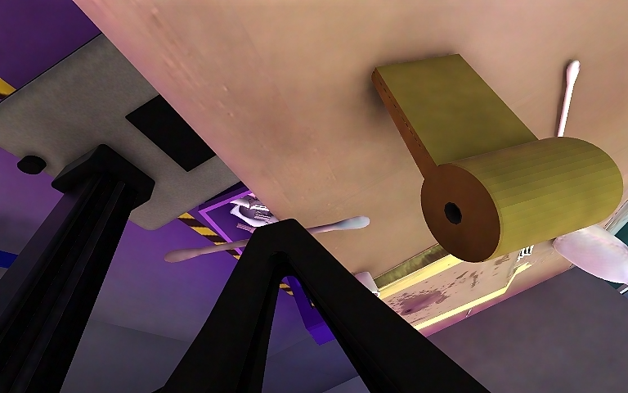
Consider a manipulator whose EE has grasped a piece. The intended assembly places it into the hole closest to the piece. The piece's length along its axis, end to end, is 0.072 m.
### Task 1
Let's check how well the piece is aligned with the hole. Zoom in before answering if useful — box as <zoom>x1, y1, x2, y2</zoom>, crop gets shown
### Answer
<zoom>230, 133, 490, 393</zoom>
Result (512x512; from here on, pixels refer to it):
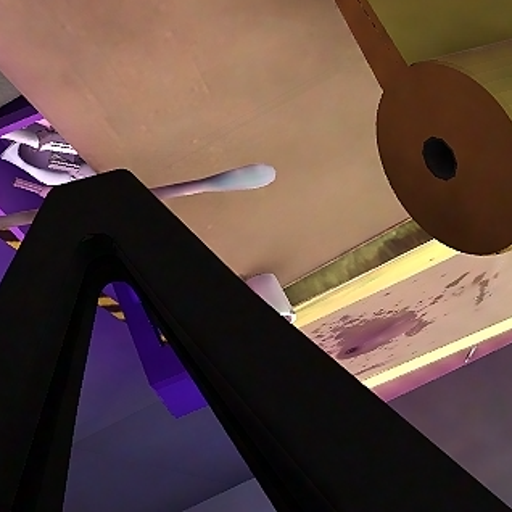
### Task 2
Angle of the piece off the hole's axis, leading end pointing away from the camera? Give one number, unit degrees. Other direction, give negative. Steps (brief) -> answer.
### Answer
If it were straight, the piece would be seen about 69° from end-on
It's seen about 78° from end-on
Its tail end leans 78 - 69 = 9° away from the camera, so its leading end points toward the camera
Final answer: -9
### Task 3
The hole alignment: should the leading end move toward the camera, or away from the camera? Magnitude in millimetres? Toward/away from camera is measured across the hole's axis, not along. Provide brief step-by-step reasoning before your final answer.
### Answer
Leading end at [276, 171], hole at [438, 158]
Gap along the axis ≈ 15.1 mm
Pushed straight in, it lands at [352, 150]
Its miss has a component of 76.8 px away from the camera
Scale that way ≈ 3.77 px/mm
Offset = 76.8 / 3.77 = 20.4 mm
Final answer: toward, 20.4 mm
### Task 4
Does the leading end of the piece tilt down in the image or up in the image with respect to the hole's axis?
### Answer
down
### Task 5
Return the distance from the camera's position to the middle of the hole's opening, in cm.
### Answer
7.4 cm
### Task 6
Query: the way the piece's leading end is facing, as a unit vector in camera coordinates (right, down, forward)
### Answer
[0.98, -0.18, -0.01]
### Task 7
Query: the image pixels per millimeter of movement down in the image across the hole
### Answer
7.5
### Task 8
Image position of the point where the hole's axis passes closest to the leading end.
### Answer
[340, 187]
